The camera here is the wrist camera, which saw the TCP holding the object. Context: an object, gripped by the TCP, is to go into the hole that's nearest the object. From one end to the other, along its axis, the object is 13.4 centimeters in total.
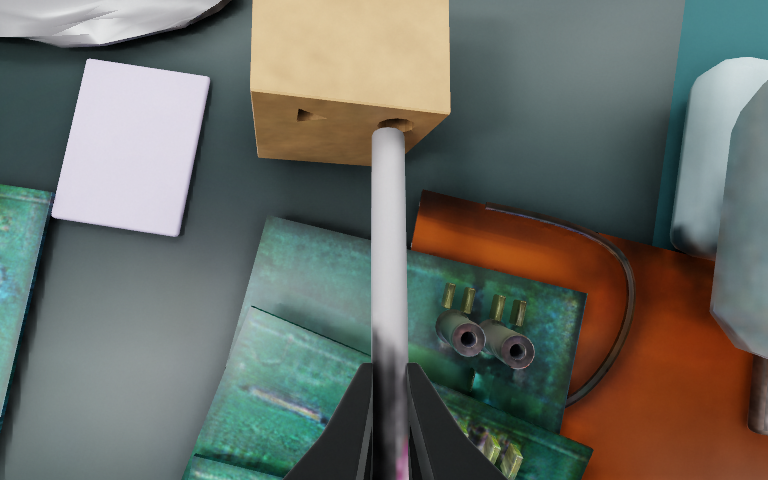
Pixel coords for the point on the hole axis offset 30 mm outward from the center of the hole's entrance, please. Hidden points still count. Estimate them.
(396, 224)
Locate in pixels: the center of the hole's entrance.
(396, 125)
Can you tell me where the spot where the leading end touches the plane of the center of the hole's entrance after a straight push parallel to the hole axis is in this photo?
(388, 128)
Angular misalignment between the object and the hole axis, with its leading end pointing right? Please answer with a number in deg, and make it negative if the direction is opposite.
-0.4
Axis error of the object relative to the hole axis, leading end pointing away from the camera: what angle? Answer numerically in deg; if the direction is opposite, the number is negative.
8.6
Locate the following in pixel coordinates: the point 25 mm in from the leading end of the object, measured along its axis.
(388, 212)
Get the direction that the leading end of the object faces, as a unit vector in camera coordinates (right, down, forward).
[0.00, -0.97, 0.23]
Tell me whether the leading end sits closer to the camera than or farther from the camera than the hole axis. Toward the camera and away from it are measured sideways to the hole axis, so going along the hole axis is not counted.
farther
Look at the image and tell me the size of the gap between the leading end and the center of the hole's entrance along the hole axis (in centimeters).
0.19
